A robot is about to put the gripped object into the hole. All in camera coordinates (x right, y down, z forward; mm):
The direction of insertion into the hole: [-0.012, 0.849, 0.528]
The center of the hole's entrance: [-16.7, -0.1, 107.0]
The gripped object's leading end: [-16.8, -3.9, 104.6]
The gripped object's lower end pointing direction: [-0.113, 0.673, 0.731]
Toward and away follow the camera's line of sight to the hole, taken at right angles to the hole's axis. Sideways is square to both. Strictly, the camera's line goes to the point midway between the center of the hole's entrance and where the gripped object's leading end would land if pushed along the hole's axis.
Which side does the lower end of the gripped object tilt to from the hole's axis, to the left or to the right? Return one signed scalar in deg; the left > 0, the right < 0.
3
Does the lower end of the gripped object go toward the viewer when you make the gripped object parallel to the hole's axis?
Yes
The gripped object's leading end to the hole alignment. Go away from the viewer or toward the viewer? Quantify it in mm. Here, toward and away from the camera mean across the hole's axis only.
0 mm
